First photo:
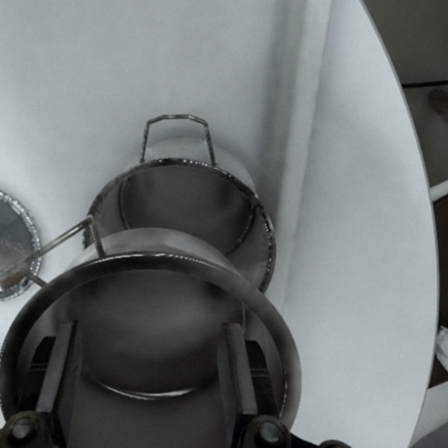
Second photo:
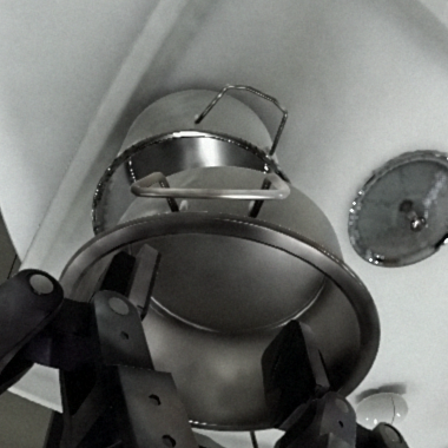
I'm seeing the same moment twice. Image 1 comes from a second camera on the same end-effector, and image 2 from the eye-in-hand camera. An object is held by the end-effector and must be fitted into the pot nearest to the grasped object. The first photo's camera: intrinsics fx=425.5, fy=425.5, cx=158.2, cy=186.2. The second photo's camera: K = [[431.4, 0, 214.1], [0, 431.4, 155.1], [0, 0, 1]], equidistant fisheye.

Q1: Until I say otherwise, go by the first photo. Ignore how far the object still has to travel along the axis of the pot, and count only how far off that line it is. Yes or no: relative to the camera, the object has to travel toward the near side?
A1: Yes

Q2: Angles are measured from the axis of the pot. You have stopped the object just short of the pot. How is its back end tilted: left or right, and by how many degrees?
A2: Right, 7°

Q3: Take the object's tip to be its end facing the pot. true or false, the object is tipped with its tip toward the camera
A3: false

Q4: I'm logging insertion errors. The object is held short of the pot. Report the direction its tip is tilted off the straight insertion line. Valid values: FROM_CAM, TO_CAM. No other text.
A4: FROM_CAM

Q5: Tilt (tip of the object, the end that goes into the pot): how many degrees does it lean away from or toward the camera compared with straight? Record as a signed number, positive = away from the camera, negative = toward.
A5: 5°

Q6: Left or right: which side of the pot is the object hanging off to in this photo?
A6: left

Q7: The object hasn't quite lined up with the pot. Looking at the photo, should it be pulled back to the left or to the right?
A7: It should be pulled back to the right.
